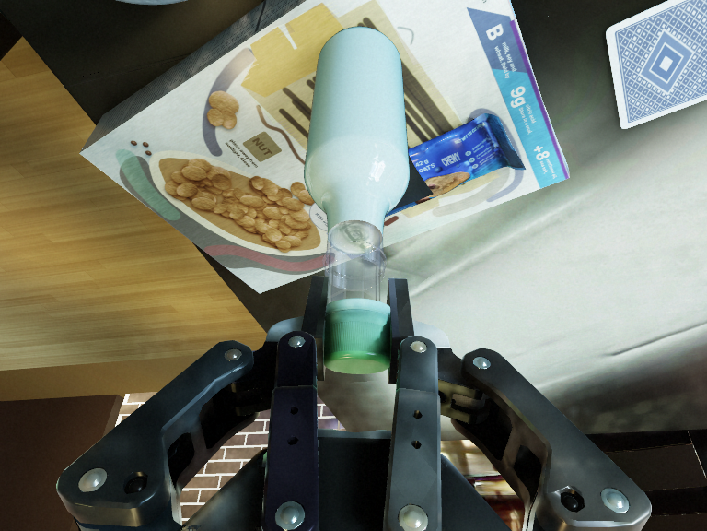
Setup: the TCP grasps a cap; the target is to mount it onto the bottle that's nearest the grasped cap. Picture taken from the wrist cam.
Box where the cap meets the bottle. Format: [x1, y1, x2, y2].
[320, 230, 450, 360]
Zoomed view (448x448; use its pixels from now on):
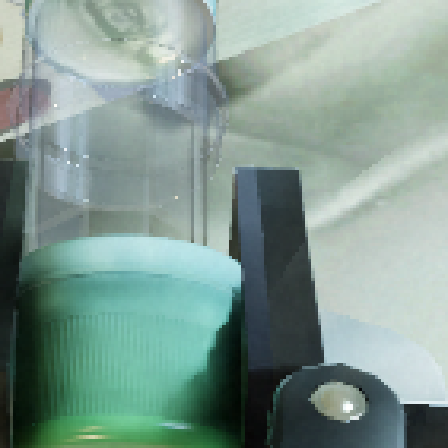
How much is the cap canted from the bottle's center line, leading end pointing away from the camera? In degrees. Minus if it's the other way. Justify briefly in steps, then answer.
If it were straight, the cap would be seen about 59° from end-on
It's seen about 69° from end-on
Its back end leans 69 - 59 = 10° away from the camera, so its leading end points towards the camera
Answer: -10
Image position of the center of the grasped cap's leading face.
(130, 279)
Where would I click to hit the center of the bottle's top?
(114, 254)
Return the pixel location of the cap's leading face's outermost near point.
(132, 233)
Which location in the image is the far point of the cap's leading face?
(129, 319)
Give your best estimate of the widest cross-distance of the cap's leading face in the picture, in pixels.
241
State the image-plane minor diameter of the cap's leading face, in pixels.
87
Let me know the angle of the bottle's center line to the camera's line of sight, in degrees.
58
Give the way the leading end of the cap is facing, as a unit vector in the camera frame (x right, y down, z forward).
[0.03, -0.89, 0.45]
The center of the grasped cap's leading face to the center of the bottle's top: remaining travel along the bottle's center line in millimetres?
2.6 mm
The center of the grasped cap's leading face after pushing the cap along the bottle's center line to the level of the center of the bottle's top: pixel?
(131, 259)
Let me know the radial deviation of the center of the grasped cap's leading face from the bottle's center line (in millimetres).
1.9
